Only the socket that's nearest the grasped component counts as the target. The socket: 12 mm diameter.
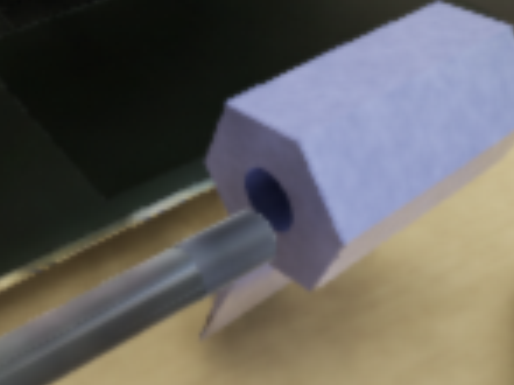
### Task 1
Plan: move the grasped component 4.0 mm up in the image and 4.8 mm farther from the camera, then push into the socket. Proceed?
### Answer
No. Swing the grasped component's tail end 3° down in the image and 5° farther from the camera, pivoting on its leading end. Then make that move, and push it straight in.
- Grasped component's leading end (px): (261, 233)
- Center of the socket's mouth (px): (268, 200)
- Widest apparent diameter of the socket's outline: 73 px
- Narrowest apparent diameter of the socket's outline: 36 px
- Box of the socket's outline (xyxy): [244, 167, 293, 232]
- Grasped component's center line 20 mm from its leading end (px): (159, 288)
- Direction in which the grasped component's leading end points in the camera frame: [0.65, -0.38, 0.66]
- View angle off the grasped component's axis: 57°
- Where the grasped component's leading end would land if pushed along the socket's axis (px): (293, 213)
